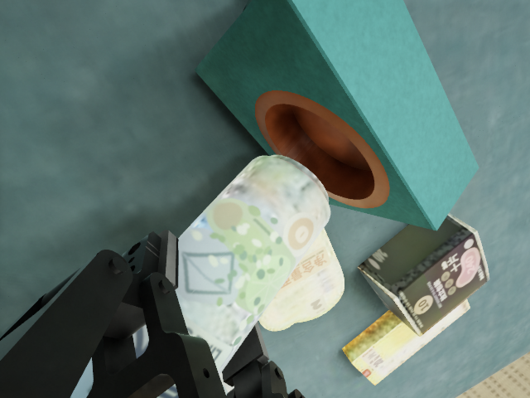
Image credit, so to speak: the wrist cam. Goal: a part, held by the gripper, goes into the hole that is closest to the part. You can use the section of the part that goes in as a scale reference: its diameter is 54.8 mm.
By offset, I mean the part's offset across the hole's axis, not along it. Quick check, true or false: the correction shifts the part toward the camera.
True
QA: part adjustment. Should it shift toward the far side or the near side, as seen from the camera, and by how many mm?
Near side, 33.1 mm
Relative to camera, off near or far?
Far
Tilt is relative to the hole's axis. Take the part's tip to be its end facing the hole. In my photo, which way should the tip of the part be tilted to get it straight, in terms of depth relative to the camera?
Toward the camera
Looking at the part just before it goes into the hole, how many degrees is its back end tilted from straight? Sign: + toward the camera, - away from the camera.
+9.1°
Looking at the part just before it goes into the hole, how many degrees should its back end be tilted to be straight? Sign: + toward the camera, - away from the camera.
-9.1°
